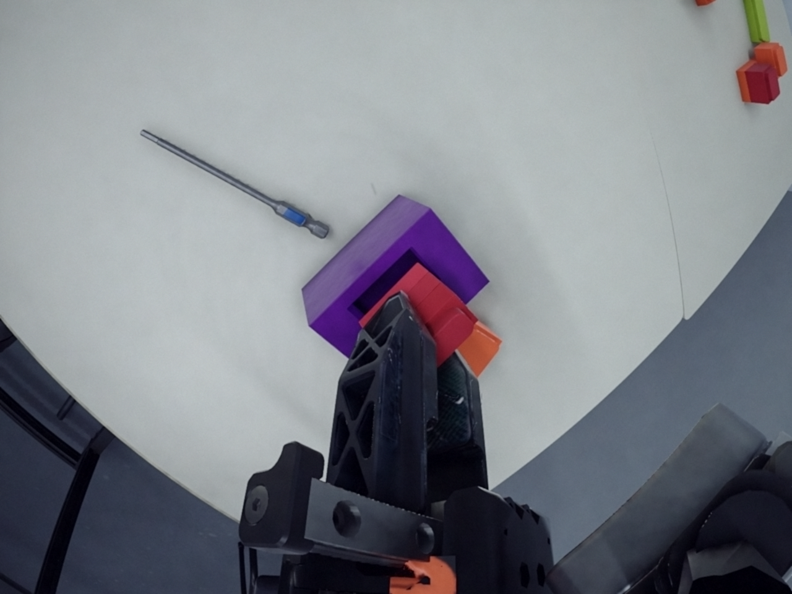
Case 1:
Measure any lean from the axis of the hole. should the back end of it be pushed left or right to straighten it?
left

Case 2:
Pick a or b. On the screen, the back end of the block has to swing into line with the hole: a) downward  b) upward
b

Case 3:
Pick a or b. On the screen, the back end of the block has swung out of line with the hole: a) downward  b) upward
a

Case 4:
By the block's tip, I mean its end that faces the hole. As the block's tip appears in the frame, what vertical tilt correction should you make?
Tip tilted down
